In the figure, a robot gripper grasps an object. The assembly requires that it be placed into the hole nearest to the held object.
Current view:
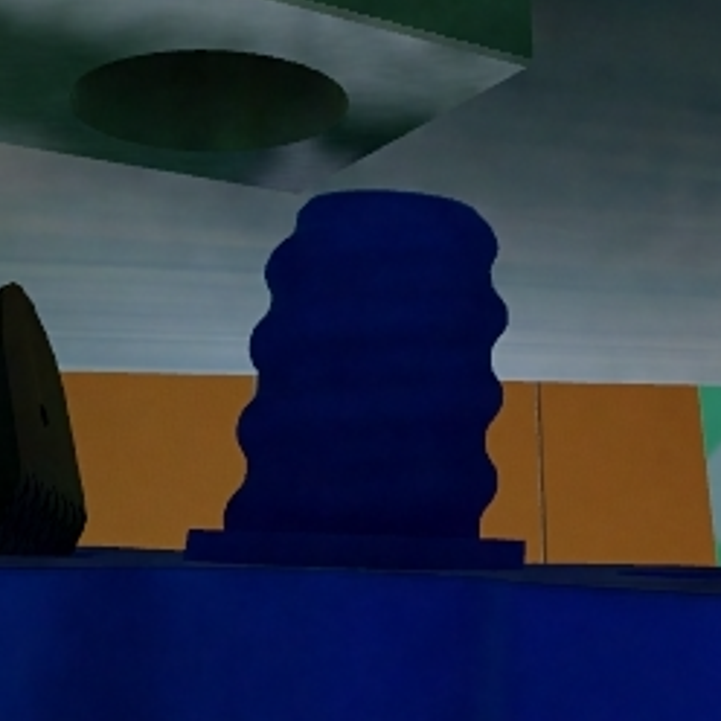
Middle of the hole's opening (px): x=211, y=105
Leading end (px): x=396, y=209
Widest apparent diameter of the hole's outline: 281 px
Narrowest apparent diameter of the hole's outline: 102 px
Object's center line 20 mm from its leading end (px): x=371, y=451
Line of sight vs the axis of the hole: 68.4 degrees
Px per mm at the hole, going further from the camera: 4.5
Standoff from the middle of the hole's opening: 5.4 mm
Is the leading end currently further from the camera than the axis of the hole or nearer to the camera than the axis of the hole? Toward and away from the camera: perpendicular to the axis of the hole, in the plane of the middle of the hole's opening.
Further
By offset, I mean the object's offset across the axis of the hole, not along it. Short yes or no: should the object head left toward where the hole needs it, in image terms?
Yes
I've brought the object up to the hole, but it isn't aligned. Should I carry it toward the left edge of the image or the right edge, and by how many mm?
The left edge, 16.4 mm
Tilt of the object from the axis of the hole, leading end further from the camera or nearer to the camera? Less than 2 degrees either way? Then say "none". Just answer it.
Nearer
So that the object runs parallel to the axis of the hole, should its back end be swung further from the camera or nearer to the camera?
Nearer
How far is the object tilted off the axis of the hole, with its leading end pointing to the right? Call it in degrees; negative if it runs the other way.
4.8
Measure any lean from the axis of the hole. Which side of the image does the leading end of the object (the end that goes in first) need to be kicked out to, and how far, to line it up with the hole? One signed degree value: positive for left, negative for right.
4.8°
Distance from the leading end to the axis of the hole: 20.0 mm
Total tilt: 8.0 degrees
